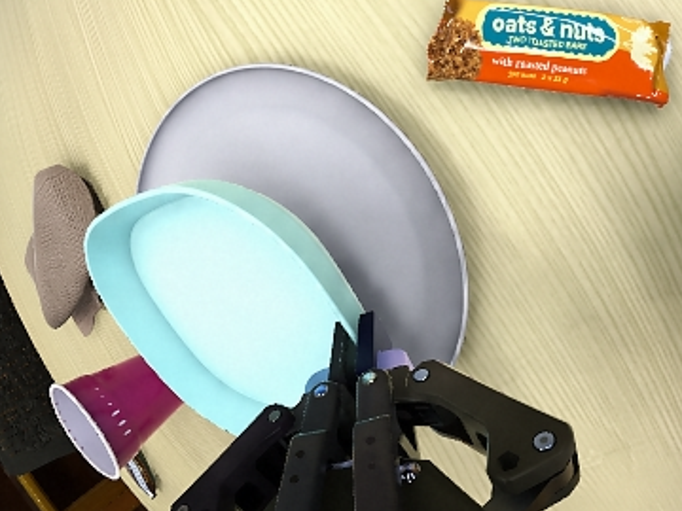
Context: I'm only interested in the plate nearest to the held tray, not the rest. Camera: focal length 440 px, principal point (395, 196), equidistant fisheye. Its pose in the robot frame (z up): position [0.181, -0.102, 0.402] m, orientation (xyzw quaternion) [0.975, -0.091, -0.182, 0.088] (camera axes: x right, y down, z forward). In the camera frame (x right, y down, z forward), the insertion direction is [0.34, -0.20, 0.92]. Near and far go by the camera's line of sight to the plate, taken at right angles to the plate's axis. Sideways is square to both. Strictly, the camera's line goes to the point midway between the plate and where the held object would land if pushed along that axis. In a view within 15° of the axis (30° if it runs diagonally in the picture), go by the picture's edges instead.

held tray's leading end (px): (248, 316)
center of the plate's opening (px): (261, 275)
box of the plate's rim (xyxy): [136, 68, 462, 436]
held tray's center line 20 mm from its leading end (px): (229, 339)
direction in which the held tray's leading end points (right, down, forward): [0.29, -0.46, 0.84]
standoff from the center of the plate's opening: 34.7 mm
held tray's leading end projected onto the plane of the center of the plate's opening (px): (281, 293)
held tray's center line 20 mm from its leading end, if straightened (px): (226, 331)
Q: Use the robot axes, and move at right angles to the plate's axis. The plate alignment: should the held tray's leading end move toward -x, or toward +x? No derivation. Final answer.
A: -x
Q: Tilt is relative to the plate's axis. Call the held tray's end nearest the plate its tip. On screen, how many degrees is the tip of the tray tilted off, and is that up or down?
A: 14°, up
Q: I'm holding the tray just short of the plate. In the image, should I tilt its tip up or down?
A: Down
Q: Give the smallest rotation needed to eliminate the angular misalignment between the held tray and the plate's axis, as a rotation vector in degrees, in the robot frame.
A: [-16, 2, 0]
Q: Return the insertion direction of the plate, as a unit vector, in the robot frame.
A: [0.00, 0.00, -1.00]
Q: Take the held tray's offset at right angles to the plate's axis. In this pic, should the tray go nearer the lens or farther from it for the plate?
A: Farther
